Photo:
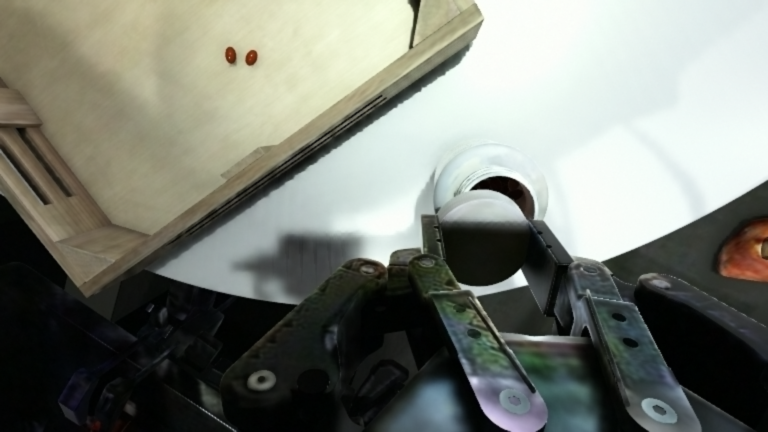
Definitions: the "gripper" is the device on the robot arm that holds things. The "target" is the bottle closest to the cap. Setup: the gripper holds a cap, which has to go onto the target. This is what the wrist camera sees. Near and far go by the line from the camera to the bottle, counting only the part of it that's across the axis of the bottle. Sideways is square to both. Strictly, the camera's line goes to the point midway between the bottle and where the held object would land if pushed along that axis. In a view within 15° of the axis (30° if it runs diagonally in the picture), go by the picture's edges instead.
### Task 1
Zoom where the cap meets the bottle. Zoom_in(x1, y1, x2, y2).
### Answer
zoom_in(400, 170, 600, 370)
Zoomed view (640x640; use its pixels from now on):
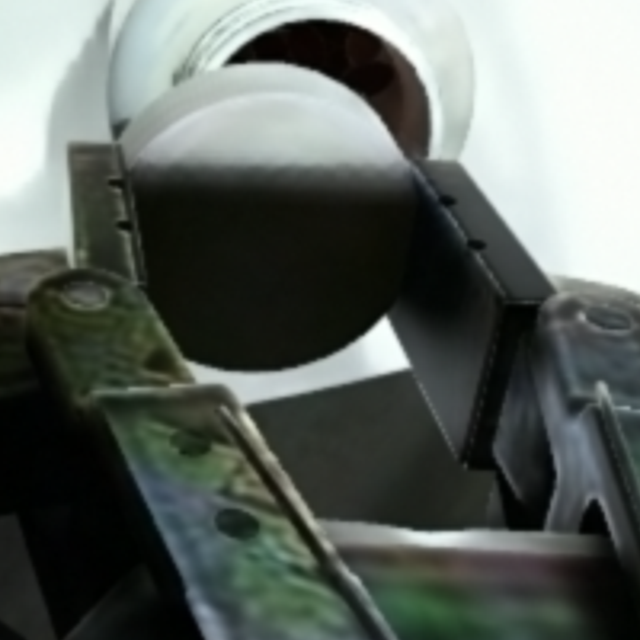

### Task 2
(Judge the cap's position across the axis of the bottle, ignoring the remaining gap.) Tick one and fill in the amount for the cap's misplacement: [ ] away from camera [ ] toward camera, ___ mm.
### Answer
Away from camera, 3 mm

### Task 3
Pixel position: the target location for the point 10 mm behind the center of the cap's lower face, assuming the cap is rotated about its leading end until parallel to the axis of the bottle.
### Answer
(256, 225)

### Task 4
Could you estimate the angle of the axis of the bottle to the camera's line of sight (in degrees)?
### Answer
15°

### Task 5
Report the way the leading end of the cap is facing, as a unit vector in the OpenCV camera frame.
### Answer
[0.04, -0.40, 0.92]

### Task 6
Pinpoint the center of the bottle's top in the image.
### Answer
(313, 132)

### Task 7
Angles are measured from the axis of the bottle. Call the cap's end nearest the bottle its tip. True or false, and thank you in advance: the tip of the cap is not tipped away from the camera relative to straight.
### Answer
True

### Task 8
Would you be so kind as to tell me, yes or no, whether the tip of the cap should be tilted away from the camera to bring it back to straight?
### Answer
Yes

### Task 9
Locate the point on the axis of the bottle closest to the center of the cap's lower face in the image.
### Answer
(321, 144)

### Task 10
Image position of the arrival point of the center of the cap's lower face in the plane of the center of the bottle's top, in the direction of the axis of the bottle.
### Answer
(243, 190)

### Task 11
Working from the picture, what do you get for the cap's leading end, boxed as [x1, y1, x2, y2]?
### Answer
[98, 63, 402, 332]
